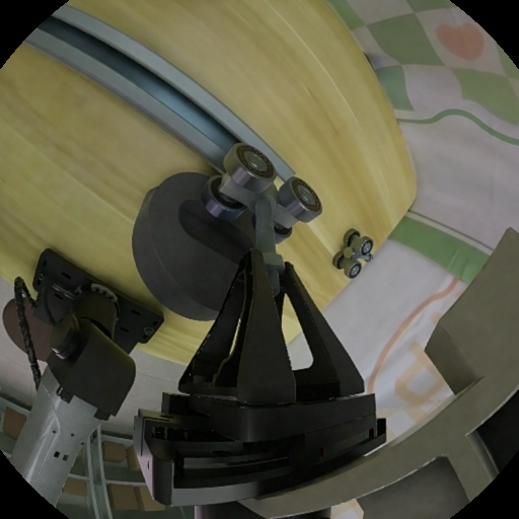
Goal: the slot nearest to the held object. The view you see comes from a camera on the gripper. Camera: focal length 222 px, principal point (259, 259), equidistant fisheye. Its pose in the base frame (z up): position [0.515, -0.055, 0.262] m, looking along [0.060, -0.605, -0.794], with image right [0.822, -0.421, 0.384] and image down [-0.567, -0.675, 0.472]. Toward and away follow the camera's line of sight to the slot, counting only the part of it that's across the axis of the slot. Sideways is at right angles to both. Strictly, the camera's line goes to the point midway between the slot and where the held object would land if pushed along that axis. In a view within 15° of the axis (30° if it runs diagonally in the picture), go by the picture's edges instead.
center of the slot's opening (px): (221, 234)
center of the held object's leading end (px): (245, 214)
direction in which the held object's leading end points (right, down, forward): [-0.59, 0.42, 0.69]
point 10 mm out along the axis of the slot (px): (229, 229)
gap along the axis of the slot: 20.0 mm
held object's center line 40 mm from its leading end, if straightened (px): (284, 188)
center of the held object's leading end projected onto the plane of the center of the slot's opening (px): (229, 226)
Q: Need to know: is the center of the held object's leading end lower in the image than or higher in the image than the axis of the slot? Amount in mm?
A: higher, 2.3 mm
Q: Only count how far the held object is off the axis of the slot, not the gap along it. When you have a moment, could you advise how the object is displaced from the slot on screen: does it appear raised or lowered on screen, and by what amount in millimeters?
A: Raised, 2.3 mm
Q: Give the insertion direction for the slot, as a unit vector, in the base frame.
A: [-0.78, -0.28, -0.56]
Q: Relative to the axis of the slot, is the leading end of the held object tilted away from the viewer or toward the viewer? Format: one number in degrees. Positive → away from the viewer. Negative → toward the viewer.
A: 7
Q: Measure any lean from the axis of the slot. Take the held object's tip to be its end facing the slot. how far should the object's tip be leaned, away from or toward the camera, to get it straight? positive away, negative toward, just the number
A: -7°
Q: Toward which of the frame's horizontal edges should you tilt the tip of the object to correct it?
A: Toward the top edge
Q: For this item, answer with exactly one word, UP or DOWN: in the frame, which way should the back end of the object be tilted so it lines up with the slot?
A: DOWN
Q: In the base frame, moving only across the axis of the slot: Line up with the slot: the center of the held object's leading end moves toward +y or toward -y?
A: +y
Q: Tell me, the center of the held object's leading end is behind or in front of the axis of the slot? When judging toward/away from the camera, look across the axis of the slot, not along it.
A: behind
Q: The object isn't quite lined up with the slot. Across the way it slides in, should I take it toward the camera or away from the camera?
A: toward
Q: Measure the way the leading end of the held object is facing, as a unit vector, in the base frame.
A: [-0.68, -0.45, -0.57]
